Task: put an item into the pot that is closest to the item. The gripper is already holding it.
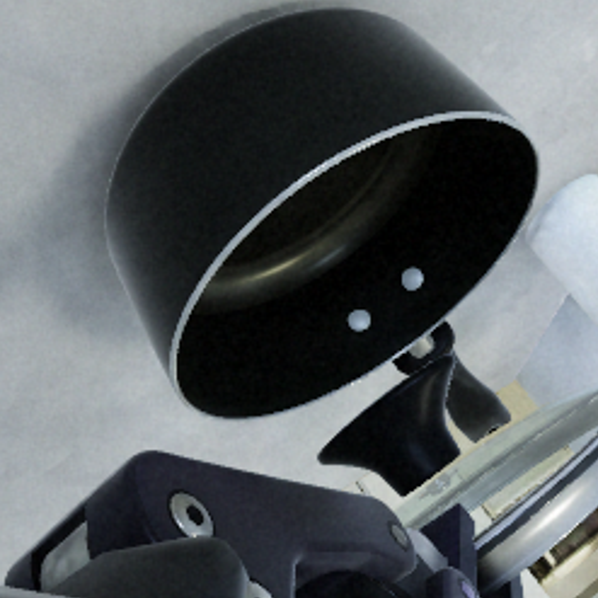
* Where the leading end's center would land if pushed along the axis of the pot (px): (323, 327)
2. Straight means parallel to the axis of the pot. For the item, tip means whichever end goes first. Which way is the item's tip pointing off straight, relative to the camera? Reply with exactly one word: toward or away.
toward
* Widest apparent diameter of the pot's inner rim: 428 px
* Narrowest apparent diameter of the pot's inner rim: 192 px
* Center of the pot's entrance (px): (372, 290)
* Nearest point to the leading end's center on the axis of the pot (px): (427, 362)
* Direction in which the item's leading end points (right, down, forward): [-0.60, -0.79, 0.12]
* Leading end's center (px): (376, 401)
